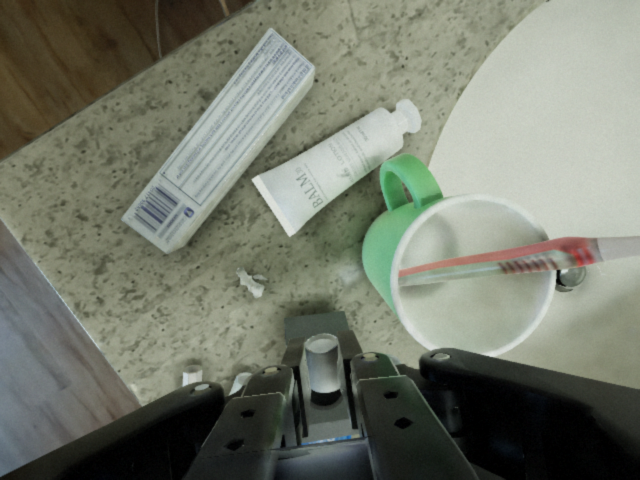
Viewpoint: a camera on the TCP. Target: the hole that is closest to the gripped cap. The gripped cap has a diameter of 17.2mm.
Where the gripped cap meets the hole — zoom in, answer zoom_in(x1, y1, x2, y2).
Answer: zoom_in(220, 260, 440, 480)
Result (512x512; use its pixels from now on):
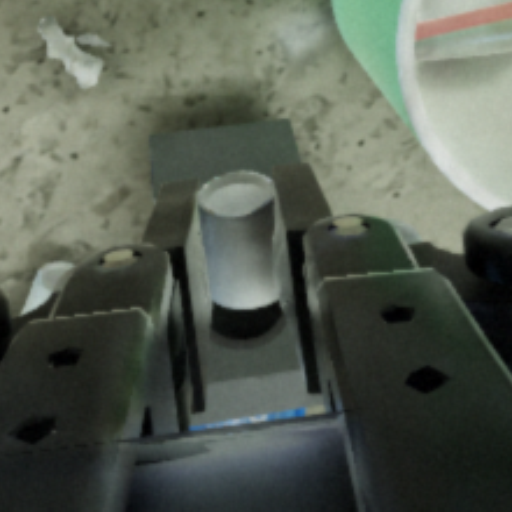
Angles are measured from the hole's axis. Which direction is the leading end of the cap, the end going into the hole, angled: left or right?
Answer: right
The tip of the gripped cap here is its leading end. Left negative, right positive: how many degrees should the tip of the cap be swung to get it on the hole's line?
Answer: -9°
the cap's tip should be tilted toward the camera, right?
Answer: no
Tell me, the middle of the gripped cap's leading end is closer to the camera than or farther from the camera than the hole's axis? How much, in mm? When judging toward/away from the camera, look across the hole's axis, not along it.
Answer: closer, 12.8 mm
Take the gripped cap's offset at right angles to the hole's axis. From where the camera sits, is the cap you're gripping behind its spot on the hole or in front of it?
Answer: In front
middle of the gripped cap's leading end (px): (249, 277)
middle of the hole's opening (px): (240, 293)
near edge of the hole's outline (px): (239, 340)
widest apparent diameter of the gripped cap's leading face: 94 px
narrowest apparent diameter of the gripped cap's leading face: 64 px
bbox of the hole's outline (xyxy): [196, 250, 285, 339]
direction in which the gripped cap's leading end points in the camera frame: [0.14, 0.97, 0.22]
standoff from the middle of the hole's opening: 33.2 mm
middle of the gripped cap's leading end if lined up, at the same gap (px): (242, 213)
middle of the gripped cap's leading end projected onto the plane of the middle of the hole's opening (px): (246, 353)
